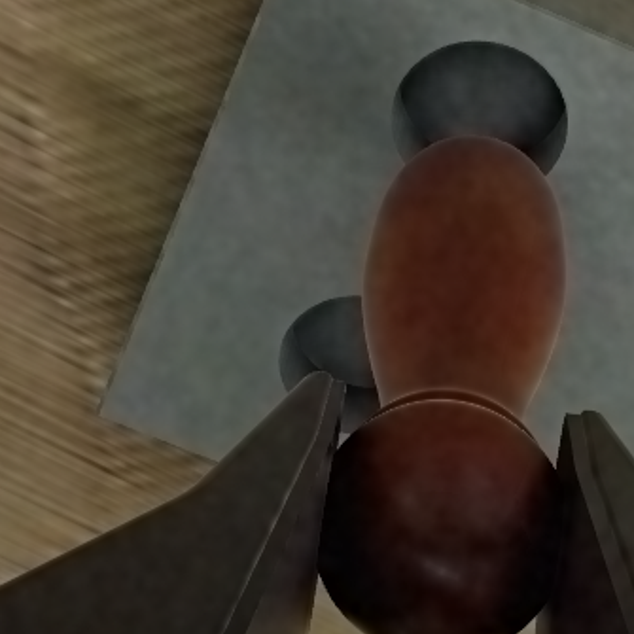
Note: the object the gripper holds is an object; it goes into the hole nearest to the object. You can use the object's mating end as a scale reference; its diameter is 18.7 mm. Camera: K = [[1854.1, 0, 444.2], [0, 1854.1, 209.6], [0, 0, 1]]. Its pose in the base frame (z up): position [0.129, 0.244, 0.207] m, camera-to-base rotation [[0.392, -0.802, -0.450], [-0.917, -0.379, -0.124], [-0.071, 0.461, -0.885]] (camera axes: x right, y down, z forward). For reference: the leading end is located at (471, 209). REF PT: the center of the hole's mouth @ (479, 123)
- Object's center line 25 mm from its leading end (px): (461, 306)
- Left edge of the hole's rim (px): (391, 111)
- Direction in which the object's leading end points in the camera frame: [0.05, -0.34, 0.94]
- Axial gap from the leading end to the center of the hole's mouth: 17 mm
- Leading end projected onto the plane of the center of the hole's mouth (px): (481, 136)
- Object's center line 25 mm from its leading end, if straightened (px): (455, 338)
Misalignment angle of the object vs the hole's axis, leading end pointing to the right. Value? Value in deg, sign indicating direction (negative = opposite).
0
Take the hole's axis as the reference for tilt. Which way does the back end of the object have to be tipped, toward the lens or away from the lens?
Away from the lens
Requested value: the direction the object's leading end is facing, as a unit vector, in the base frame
[-0.13, -0.03, -0.99]
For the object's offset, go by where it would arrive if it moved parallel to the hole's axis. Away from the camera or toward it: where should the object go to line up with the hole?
Toward it
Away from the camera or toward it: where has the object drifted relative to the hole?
Away from it
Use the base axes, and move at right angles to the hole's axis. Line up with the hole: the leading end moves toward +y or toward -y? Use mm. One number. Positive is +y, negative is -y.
1
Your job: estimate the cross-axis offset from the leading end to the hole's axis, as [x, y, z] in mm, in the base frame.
[1.4, 0.9, 0.0]
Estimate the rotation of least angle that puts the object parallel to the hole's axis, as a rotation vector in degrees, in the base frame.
[2, -7, 0]
